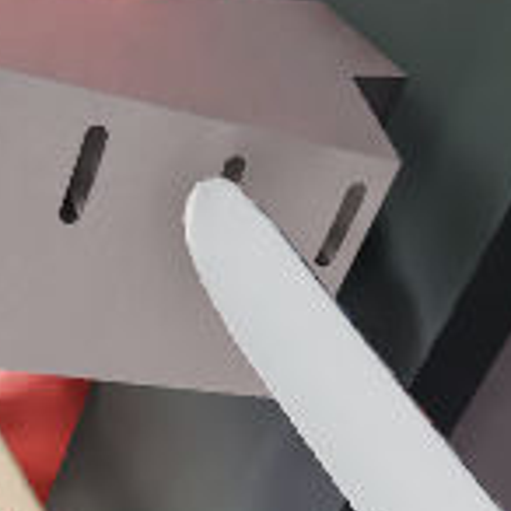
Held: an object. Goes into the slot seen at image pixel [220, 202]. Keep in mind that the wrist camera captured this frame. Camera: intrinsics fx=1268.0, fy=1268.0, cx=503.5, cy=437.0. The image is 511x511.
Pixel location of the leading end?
(194, 197)

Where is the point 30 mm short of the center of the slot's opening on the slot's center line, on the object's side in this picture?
(265, 309)

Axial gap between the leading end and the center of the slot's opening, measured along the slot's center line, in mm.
6.8 mm

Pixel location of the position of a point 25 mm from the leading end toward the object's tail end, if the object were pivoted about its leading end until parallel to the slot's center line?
(231, 290)

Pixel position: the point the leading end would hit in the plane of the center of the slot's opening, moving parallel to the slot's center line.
(185, 174)

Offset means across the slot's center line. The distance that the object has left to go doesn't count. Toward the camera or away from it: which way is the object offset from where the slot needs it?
Toward

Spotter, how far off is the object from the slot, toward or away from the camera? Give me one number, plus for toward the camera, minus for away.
+8.1 mm

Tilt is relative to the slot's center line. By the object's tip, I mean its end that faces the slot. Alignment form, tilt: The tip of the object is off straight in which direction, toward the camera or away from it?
The tip is off straight by 4.9° toward the camera.

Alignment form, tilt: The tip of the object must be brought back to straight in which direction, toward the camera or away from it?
The tip must be brought back 4.9° away from the camera.

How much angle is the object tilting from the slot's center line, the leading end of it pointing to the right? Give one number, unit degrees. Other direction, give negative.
-10.1

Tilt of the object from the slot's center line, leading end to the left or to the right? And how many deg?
10.1 degrees left
